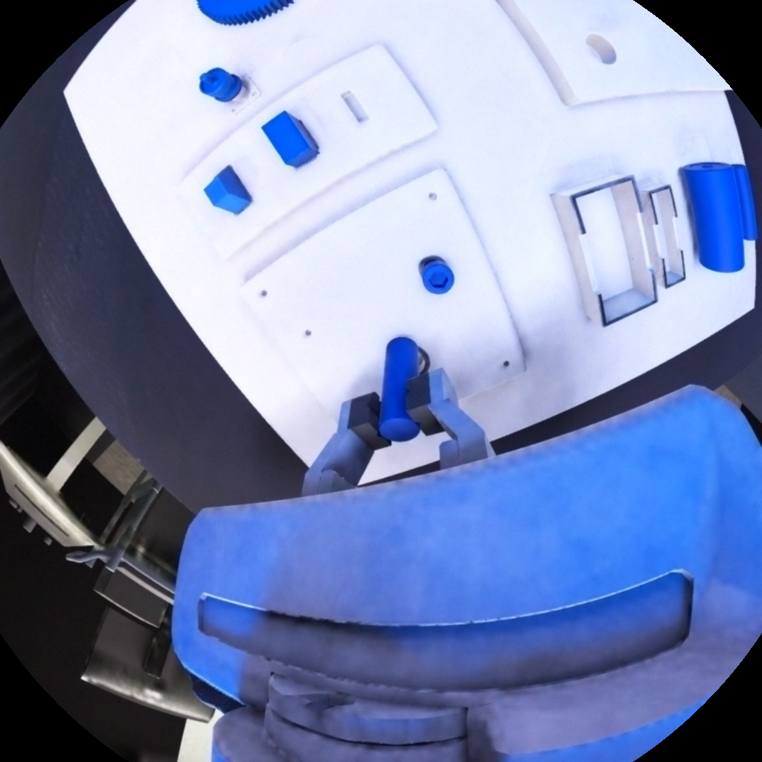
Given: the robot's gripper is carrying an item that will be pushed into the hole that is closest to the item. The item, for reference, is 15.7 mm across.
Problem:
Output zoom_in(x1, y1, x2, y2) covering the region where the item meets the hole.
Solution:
zoom_in(280, 270, 480, 470)
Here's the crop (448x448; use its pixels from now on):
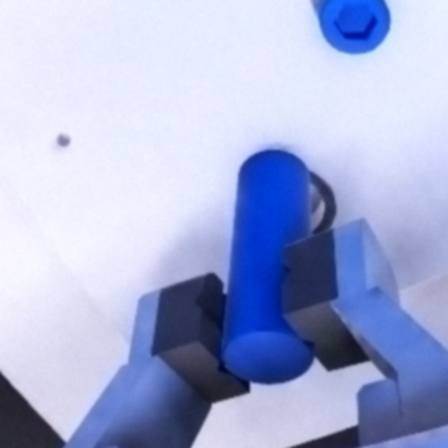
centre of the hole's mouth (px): (286, 209)
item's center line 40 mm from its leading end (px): (269, 317)
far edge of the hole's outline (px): (286, 242)
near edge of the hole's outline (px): (286, 175)
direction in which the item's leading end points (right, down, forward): [0.07, -0.69, 0.72]
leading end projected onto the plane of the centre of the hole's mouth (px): (274, 173)

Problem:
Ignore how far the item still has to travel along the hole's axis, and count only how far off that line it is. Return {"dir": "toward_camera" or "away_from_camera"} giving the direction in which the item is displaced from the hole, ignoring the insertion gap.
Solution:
{"dir": "toward_camera"}

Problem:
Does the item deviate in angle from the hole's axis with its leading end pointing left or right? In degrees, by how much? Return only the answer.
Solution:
right, 1 degree

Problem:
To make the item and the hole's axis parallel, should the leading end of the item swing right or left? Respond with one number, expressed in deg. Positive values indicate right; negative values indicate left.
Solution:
-1

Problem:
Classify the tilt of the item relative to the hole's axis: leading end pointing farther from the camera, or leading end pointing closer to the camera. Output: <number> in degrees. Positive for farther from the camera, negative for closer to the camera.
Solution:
-11

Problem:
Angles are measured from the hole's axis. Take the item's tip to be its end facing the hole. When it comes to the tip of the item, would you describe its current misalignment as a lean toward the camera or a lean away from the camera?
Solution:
Toward
